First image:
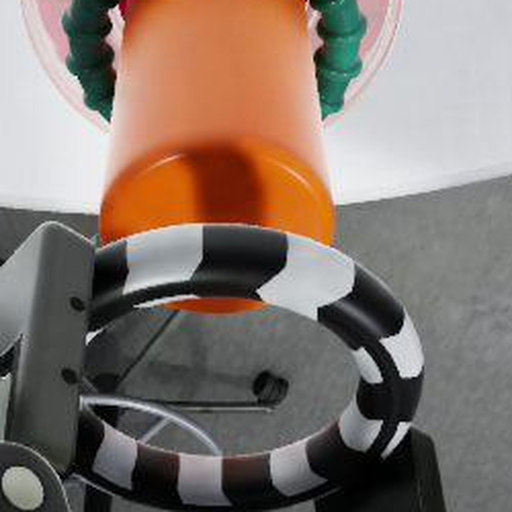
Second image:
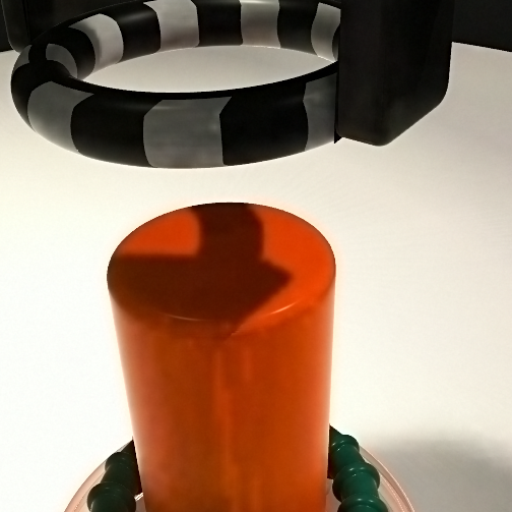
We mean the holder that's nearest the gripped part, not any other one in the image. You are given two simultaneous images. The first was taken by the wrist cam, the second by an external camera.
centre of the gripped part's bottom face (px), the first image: (216, 358)
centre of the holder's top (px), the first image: (216, 241)
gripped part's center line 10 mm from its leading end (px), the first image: (216, 411)
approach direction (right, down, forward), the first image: [0.00, -0.76, 0.65]
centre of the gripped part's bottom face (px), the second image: (209, 95)
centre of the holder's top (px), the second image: (220, 250)
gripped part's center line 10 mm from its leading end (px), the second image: (205, 35)
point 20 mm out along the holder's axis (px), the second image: (213, 147)
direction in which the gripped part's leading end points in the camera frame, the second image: [0.04, 0.87, 0.49]
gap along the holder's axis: 28.2 mm
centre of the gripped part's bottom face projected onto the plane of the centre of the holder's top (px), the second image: (219, 244)
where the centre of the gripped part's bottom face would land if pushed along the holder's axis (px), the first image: (215, 231)
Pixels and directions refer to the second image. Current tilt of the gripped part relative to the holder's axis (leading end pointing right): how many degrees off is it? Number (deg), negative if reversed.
1
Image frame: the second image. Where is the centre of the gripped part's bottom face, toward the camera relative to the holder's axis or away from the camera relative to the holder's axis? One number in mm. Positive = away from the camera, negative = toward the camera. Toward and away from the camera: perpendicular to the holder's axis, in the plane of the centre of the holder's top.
2.2
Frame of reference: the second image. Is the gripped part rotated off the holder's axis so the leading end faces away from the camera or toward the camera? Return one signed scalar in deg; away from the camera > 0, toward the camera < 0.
0
